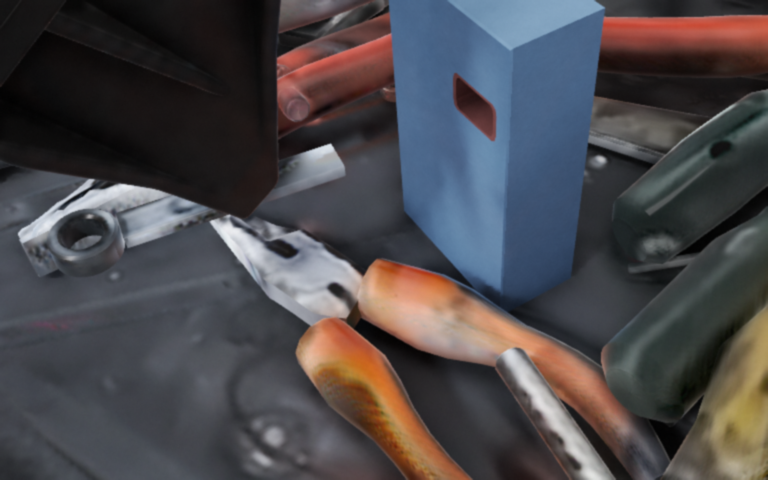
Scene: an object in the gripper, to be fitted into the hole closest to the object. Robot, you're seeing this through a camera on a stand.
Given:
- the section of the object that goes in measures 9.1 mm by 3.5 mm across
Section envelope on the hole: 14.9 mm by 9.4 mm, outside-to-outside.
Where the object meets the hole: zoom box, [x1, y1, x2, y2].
[120, 30, 490, 400]
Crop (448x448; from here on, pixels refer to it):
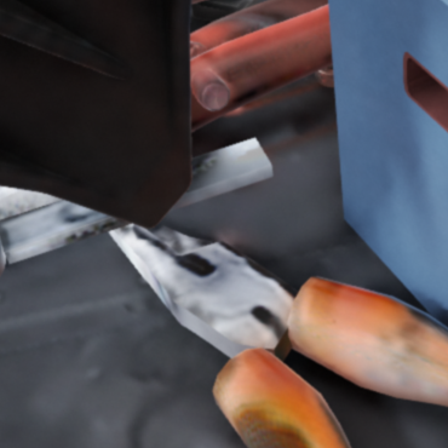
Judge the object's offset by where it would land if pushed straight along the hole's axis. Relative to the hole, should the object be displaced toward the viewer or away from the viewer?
Toward the viewer
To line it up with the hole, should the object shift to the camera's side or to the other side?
the camera's side
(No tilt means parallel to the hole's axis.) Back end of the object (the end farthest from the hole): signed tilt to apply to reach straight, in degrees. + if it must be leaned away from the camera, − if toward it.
-4.6°
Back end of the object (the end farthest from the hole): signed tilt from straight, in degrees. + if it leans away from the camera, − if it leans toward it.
4.6°
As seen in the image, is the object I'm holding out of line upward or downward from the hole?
upward
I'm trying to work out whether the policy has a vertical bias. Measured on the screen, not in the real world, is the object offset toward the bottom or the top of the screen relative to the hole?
Top
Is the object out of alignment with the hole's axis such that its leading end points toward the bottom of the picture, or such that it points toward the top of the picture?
down
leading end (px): (263, 157)
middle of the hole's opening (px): (428, 93)
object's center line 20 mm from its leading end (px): (164, 190)
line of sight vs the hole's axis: 63.4°
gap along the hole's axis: 33.1 mm
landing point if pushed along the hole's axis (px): (407, 91)
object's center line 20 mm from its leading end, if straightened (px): (169, 199)
